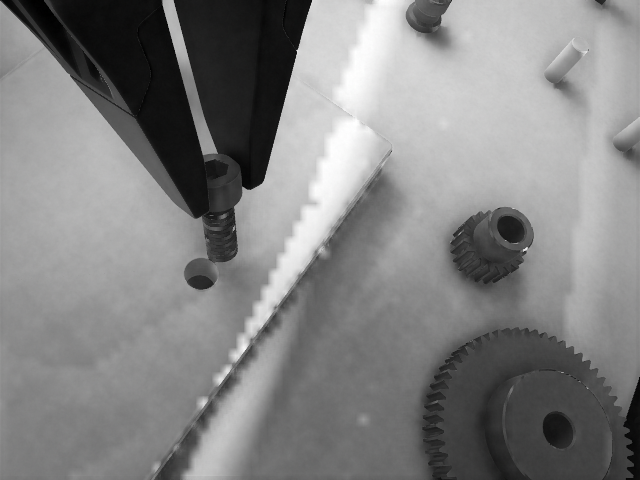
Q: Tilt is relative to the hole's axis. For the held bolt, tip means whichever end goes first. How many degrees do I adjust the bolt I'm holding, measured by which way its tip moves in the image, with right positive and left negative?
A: -11°
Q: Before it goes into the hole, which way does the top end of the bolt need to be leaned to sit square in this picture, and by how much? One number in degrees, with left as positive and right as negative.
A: -11°
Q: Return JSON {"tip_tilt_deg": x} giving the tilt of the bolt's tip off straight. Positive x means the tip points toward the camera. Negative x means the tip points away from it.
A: {"tip_tilt_deg": 21}
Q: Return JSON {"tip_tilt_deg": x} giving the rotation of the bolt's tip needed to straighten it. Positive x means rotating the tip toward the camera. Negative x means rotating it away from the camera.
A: {"tip_tilt_deg": -21}
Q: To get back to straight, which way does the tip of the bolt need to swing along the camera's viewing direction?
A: Away from the camera
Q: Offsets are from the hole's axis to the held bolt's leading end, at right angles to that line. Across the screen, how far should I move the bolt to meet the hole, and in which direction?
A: 5 mm to the left
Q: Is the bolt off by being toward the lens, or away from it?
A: Away from the lens, 5 mm.
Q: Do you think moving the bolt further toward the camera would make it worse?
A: No
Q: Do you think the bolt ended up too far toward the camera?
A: No
